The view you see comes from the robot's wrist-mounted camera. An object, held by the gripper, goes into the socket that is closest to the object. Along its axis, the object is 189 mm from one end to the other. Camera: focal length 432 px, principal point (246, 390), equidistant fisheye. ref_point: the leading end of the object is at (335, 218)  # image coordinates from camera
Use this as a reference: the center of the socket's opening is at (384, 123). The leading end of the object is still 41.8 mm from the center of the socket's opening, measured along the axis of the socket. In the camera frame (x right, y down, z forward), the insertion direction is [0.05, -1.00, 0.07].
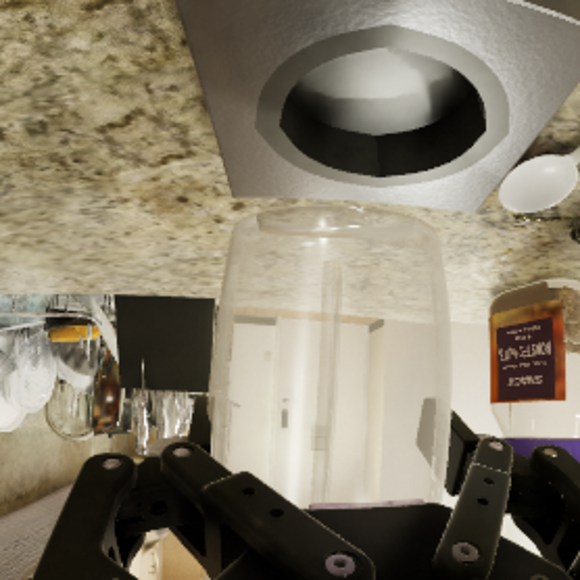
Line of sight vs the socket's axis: 50.8°
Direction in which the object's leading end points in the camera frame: [0.00, -0.96, -0.26]
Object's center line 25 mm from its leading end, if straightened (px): (336, 289)
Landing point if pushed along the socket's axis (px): (331, 121)
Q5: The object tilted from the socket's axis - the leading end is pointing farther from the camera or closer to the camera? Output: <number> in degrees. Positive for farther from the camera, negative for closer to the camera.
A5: -19.1
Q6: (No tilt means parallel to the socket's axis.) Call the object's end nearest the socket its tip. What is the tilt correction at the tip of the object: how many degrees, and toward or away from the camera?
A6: 19.1° away from the camera
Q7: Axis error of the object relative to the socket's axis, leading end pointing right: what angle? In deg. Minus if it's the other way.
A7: 2.8
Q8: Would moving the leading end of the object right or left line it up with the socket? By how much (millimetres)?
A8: 19 mm right
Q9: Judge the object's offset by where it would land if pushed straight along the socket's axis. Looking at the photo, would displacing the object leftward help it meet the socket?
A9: No
